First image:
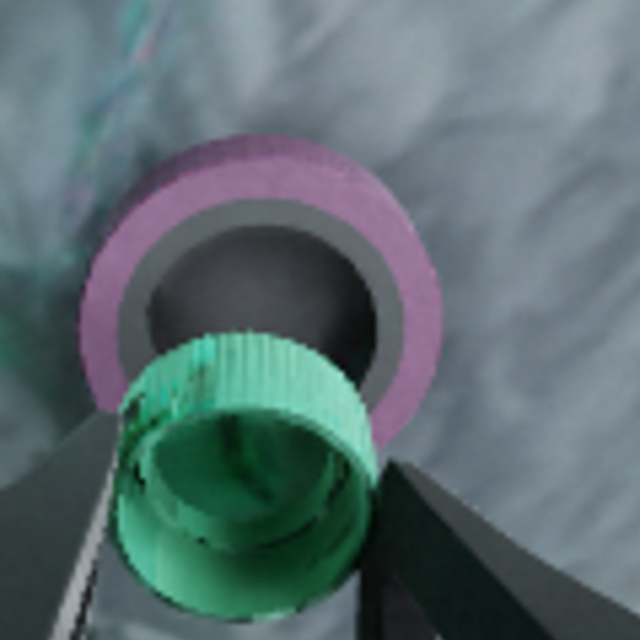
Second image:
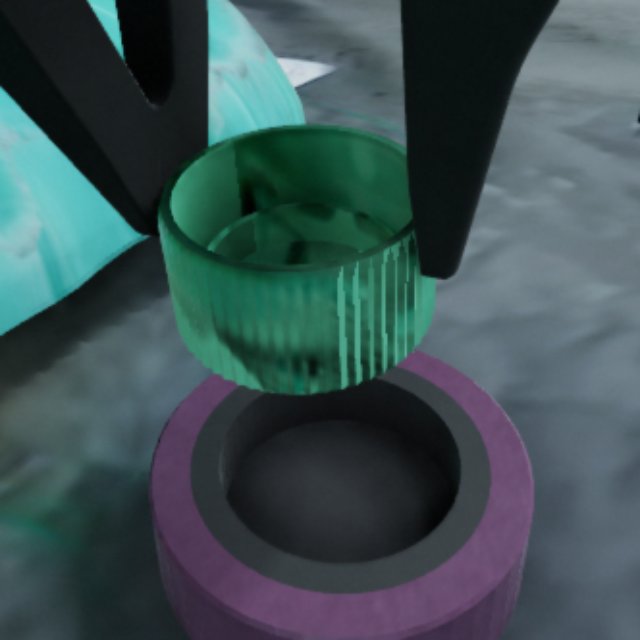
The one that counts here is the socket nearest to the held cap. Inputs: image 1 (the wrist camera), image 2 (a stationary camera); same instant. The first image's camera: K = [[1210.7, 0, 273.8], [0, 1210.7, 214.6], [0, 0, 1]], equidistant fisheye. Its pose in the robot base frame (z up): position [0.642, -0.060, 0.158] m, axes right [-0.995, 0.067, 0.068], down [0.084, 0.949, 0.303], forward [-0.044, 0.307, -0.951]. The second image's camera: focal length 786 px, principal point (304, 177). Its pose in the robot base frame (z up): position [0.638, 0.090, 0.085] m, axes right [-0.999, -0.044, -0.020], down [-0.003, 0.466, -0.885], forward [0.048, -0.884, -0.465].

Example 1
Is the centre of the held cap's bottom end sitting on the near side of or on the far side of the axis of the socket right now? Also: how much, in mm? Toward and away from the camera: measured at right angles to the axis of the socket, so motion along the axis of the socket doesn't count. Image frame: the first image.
Far side, 1.6 mm

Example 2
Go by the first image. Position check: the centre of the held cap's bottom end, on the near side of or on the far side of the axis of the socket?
Far side

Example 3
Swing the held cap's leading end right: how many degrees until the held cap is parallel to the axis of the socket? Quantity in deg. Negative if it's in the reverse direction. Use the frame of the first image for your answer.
-2

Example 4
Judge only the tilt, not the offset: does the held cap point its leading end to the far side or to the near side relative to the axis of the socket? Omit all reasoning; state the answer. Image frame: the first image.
Near side

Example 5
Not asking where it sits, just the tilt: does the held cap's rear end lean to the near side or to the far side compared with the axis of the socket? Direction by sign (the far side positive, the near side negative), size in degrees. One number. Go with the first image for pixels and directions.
4
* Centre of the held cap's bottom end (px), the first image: (241, 440)
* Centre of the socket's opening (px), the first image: (261, 336)
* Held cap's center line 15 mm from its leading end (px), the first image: (243, 511)
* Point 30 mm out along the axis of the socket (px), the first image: (275, 433)
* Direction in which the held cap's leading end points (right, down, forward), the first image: [-0.04, -0.37, 0.93]
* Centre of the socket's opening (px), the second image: (339, 455)
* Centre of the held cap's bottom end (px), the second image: (305, 303)
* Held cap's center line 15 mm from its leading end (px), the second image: (297, 202)
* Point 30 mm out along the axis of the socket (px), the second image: (339, 281)
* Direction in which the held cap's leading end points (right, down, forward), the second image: [0.06, 0.85, 0.52]
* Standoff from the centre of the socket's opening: 27.8 mm
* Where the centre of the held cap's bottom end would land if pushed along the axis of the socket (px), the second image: (309, 464)
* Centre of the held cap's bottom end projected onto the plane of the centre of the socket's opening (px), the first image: (233, 350)

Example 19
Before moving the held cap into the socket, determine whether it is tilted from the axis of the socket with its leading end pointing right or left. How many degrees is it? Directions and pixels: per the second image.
Right, 2°

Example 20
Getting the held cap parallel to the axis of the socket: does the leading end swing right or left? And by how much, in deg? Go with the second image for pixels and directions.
Left, 2°
